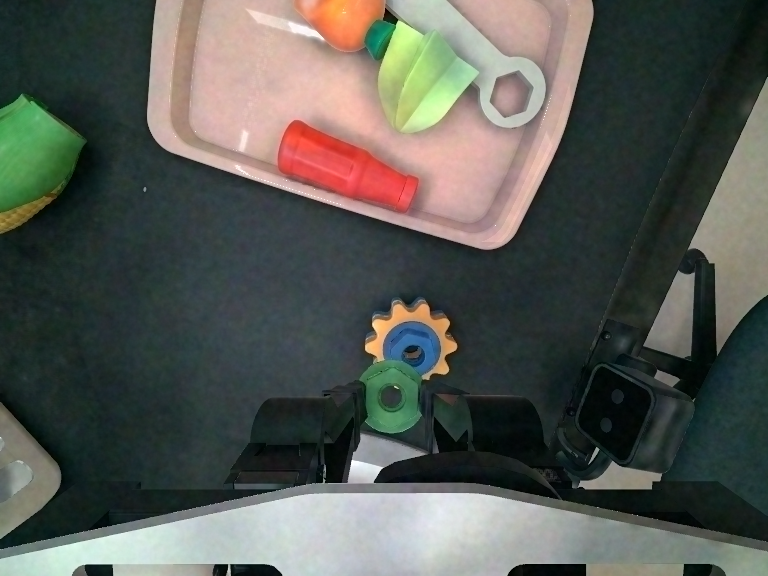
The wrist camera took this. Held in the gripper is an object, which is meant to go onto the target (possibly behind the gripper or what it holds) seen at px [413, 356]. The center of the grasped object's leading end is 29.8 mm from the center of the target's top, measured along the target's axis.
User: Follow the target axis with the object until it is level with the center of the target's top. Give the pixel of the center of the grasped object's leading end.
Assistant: (389, 371)
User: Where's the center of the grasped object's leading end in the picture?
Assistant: (391, 395)
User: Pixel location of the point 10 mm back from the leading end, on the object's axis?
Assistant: (391, 397)
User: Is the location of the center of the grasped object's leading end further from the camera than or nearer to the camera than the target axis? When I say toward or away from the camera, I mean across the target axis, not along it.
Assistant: further
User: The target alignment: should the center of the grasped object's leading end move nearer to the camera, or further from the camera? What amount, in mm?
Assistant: nearer, 6.6 mm
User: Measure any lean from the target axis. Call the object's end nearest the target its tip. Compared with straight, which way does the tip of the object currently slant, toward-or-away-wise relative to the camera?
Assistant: Away from the camera
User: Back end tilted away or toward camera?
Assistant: toward
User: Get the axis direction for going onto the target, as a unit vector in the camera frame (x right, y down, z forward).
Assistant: [-0.01, -0.18, 0.98]
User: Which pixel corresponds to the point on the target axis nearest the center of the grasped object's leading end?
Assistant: (418, 378)
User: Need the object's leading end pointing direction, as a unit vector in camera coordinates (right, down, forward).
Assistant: [-0.01, 0.20, 0.98]
